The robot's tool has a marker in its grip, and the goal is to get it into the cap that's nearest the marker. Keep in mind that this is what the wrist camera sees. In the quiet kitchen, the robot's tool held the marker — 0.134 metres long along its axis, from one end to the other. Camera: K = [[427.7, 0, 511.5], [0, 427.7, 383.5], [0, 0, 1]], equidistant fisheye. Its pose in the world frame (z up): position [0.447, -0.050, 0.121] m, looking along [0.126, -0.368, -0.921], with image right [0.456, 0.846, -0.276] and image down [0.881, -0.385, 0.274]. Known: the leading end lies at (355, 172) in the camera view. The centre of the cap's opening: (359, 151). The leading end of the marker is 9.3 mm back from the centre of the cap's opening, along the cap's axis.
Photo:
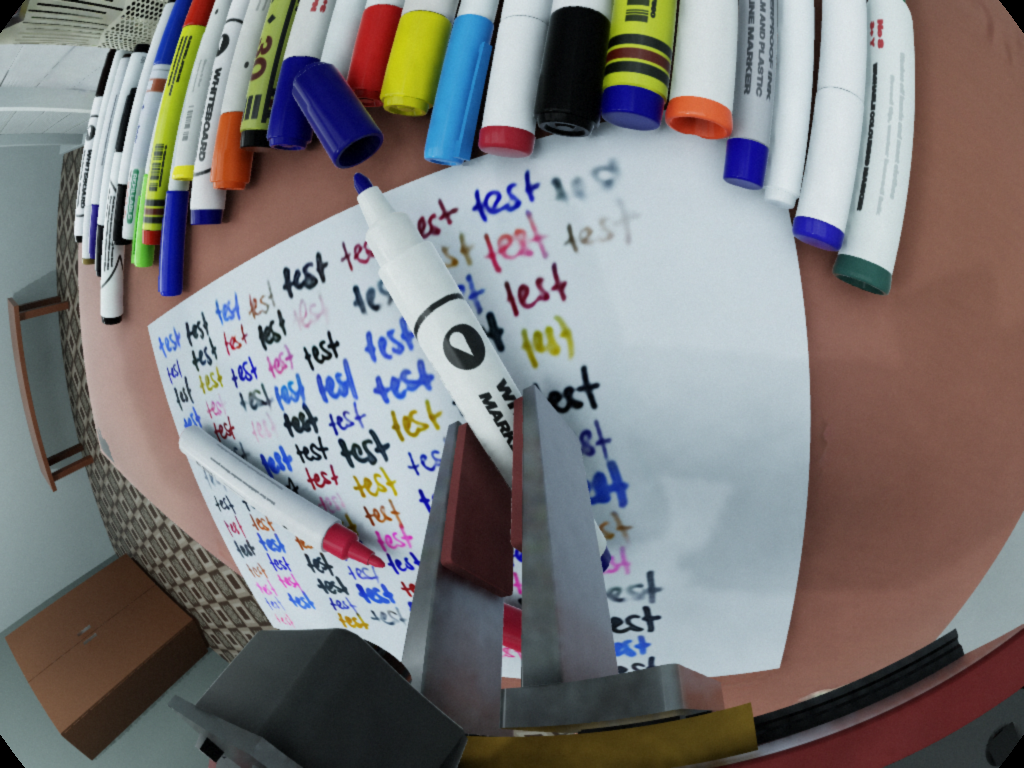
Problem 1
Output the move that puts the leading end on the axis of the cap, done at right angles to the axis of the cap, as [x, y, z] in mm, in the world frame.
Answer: [-0.9, 0.1, -9.5]
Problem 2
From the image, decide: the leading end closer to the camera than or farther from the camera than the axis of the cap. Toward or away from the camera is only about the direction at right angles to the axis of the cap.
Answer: closer
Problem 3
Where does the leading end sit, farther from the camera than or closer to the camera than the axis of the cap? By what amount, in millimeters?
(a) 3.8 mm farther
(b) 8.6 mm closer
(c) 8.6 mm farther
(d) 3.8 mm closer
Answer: b
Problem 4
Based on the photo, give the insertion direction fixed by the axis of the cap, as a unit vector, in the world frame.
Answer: [-0.99, -0.07, 0.09]
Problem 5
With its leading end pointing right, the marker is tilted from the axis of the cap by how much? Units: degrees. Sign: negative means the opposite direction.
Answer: 2.5
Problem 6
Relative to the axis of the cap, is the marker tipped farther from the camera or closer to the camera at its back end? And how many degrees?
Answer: 2.6 degrees farther
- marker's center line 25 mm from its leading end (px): (400, 250)
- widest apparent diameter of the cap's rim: 48 px
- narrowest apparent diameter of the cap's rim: 20 px
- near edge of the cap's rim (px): (354, 142)
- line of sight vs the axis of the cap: 63.4 degrees
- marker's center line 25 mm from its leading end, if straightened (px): (403, 247)
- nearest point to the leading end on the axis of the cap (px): (375, 174)
